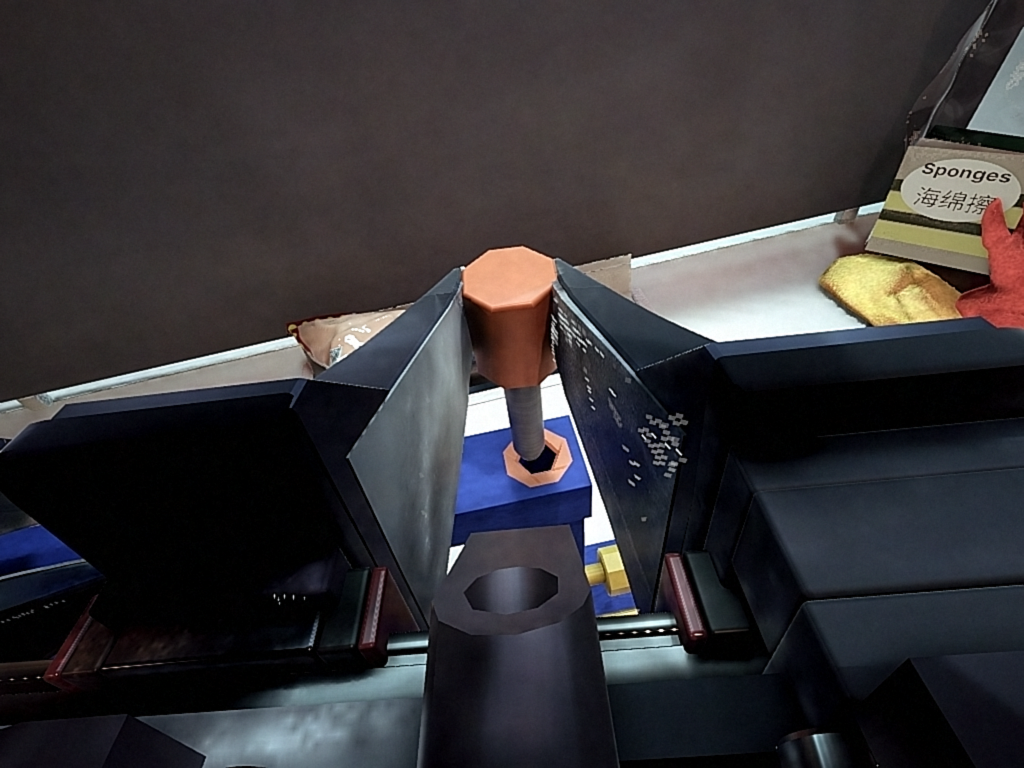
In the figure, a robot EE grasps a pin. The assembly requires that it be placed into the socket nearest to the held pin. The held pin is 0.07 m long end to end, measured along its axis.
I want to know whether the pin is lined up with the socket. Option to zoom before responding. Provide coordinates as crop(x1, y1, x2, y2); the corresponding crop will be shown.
crop(460, 330, 630, 500)
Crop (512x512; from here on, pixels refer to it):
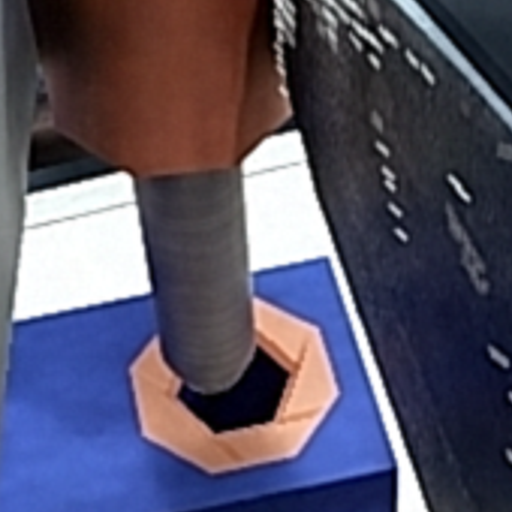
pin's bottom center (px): (210, 367)
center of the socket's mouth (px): (232, 380)
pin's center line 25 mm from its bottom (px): (193, 225)
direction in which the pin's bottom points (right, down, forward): [0.09, 0.63, 0.77]
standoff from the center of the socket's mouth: 9 mm
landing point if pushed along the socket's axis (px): (218, 416)
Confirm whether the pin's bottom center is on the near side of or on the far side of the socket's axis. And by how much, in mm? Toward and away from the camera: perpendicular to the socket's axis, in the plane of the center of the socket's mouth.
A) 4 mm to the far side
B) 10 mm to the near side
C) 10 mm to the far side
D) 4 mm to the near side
D
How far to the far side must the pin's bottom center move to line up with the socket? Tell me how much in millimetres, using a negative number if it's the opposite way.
4
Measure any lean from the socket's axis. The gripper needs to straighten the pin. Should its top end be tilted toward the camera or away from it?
away
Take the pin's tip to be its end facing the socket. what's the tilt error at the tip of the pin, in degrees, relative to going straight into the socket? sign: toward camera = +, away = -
-3°
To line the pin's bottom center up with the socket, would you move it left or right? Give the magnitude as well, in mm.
2 mm right
